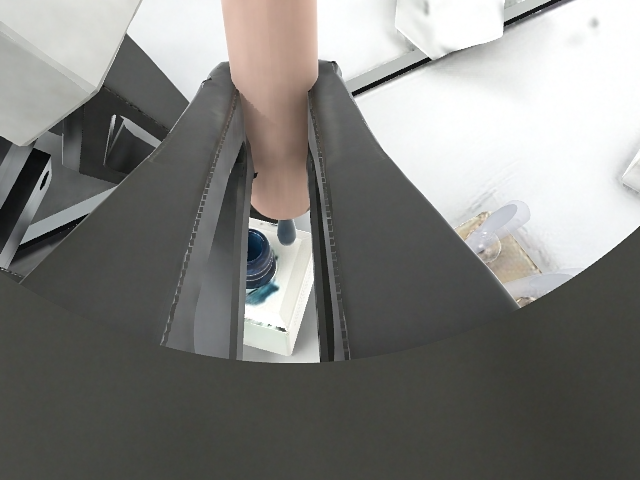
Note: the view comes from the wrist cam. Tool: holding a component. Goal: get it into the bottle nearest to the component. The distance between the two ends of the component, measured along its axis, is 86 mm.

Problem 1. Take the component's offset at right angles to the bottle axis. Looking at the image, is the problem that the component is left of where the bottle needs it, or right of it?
It's right of it.
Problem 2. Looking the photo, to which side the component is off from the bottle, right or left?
Right
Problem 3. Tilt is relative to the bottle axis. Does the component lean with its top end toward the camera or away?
away
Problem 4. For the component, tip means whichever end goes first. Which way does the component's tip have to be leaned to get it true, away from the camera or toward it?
Away
